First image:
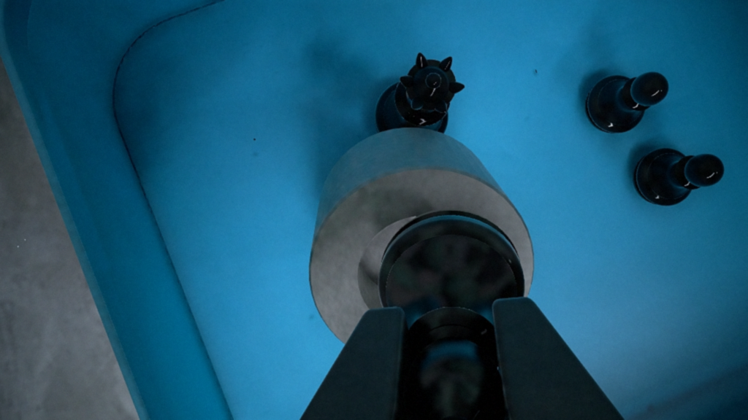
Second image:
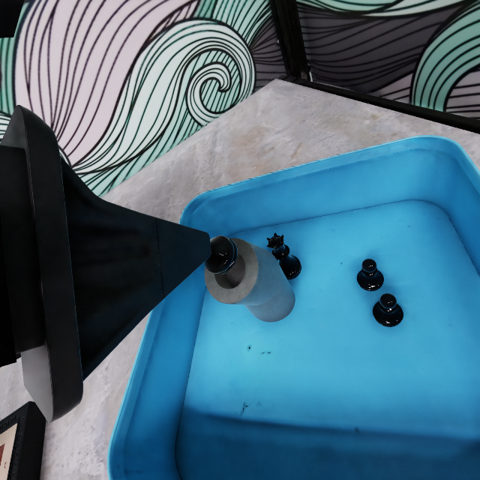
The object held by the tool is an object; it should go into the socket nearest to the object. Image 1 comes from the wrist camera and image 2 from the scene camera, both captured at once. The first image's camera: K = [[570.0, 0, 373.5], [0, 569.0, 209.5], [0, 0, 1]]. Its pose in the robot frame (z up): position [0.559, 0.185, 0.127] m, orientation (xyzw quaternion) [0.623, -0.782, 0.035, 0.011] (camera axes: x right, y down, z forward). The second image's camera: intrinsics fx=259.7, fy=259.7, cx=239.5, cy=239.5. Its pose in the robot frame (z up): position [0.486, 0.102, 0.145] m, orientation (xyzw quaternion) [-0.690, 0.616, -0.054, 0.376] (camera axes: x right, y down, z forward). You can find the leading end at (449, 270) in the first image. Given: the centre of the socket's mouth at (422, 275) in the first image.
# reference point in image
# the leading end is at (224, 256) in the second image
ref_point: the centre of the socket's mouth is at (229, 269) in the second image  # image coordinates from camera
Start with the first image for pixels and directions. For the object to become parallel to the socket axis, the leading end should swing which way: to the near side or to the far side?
near side
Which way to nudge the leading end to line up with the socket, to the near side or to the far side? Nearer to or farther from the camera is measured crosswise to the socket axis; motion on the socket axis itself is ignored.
far side
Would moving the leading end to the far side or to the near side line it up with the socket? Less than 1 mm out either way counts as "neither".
far side
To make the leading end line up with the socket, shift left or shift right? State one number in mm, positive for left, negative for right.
4.2
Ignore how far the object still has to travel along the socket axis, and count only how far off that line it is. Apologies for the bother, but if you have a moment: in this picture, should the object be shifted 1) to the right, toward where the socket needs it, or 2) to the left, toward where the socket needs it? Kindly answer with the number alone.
2
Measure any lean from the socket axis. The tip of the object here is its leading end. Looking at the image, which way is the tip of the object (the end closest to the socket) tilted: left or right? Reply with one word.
right
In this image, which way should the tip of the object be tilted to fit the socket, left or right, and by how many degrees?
Left, 7 degrees
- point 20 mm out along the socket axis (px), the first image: (439, 346)
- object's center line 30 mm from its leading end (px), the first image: (454, 410)
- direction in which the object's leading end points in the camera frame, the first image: [0.11, -0.34, 0.93]
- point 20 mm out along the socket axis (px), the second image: (206, 264)
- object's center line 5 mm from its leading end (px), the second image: (217, 254)
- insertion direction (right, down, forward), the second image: [0.54, 0.23, 0.81]
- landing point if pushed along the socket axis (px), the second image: (235, 259)
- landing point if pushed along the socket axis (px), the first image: (439, 240)
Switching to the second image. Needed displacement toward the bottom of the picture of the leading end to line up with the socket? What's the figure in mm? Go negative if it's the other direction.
6.4
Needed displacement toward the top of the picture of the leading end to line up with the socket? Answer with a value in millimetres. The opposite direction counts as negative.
-6.4
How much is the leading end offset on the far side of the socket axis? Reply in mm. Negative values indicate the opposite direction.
-2.3
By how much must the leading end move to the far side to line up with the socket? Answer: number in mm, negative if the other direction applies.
2.3
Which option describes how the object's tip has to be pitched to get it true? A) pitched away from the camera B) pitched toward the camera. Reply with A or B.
A
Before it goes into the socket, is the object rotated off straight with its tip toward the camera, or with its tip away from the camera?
It's rotated with its tip toward the camera.
